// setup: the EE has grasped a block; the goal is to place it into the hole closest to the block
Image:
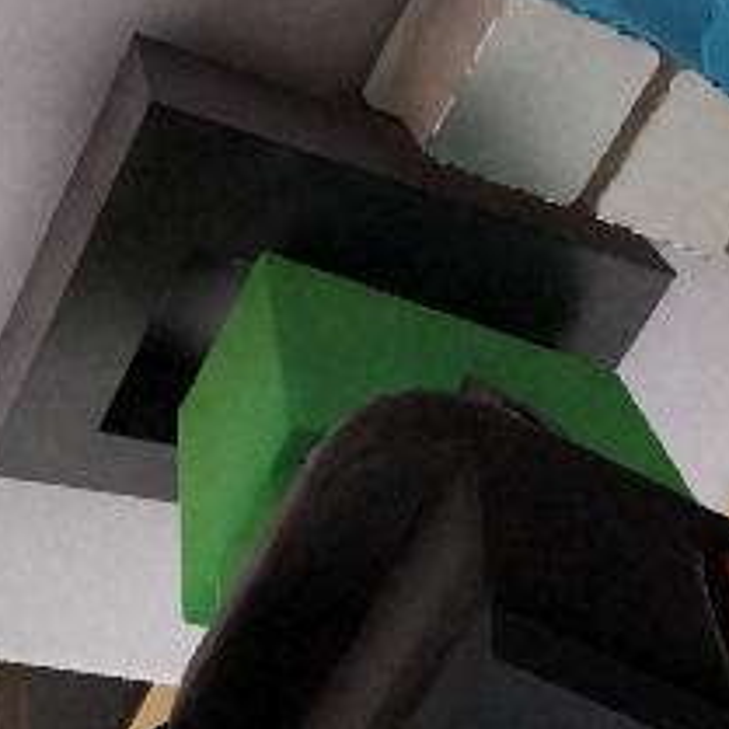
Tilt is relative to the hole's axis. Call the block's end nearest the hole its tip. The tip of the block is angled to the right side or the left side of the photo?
It is angled to the right side.
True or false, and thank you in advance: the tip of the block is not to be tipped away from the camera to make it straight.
True
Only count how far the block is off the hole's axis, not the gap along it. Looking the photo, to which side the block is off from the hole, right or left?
Right
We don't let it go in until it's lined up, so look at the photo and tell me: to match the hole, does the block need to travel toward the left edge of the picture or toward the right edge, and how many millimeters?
Toward the left edge, 9 mm
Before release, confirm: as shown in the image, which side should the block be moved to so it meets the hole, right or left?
Left
